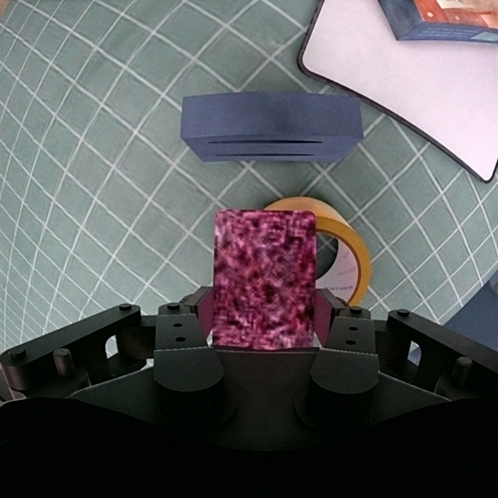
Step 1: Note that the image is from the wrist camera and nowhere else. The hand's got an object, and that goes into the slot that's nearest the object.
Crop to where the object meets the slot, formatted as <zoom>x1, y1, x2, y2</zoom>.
<zoom>80, 70, 360, 350</zoom>
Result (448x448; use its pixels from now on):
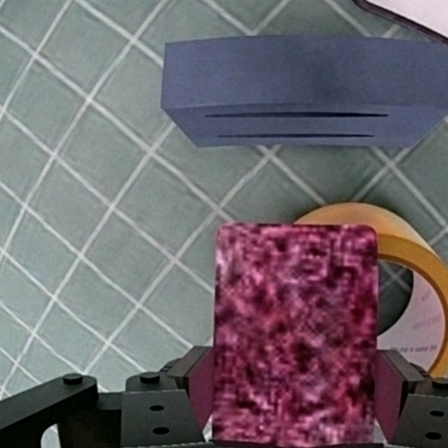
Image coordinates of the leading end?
(297, 223)
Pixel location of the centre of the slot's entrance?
(296, 135)
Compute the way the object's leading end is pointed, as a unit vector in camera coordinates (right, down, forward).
[0.02, -0.99, 0.11]
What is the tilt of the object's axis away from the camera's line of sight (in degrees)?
75 degrees
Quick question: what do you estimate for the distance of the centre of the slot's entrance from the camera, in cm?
15.0 cm
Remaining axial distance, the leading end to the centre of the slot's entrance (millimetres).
32.4 mm
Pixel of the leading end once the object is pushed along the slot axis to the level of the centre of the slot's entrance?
(296, 133)
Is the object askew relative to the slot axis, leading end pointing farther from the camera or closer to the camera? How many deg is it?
Farther, 10 degrees
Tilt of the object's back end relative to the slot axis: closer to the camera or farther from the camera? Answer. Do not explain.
Closer
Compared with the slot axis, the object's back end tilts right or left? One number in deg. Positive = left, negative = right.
1
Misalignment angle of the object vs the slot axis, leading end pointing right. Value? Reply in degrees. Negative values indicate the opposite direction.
1
